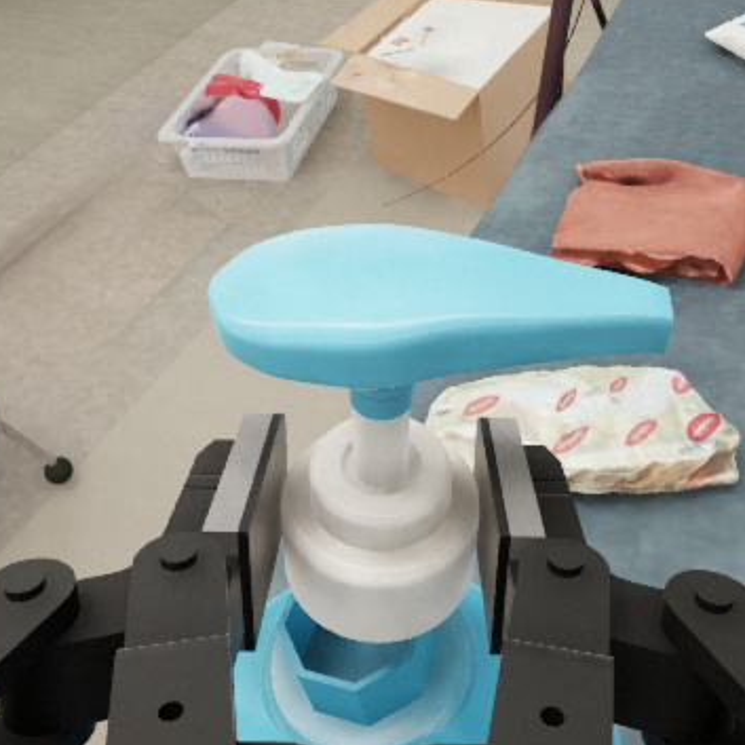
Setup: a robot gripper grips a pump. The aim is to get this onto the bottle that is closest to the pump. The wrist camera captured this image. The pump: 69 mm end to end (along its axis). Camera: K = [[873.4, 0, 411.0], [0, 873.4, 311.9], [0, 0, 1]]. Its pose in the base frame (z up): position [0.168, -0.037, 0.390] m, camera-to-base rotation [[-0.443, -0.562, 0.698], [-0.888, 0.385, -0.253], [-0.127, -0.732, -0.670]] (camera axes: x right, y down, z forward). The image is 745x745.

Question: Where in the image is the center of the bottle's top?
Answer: (352, 614)
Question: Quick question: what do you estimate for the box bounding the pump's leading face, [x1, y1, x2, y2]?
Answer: [285, 478, 474, 642]
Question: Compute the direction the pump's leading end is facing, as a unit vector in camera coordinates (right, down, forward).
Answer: [-0.03, 0.75, 0.66]
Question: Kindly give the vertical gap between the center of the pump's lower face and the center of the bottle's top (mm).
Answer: 13.1
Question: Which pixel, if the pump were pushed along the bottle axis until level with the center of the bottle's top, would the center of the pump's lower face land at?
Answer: (390, 589)
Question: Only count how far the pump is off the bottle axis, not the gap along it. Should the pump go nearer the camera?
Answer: Yes
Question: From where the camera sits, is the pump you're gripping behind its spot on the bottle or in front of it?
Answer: Behind
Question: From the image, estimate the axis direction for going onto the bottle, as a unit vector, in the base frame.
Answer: [0.00, 0.00, -1.00]
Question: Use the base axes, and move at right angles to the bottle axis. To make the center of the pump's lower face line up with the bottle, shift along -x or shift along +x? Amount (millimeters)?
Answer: 1.0 mm -x
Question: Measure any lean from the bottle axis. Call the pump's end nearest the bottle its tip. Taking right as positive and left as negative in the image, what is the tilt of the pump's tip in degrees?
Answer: -9°
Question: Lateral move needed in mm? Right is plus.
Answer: -8.4 mm
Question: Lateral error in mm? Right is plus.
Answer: 8.4 mm
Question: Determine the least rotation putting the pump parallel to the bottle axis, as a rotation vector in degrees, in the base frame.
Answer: [-8, 3, 0]
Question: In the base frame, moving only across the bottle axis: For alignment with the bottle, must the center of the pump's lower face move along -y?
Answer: no
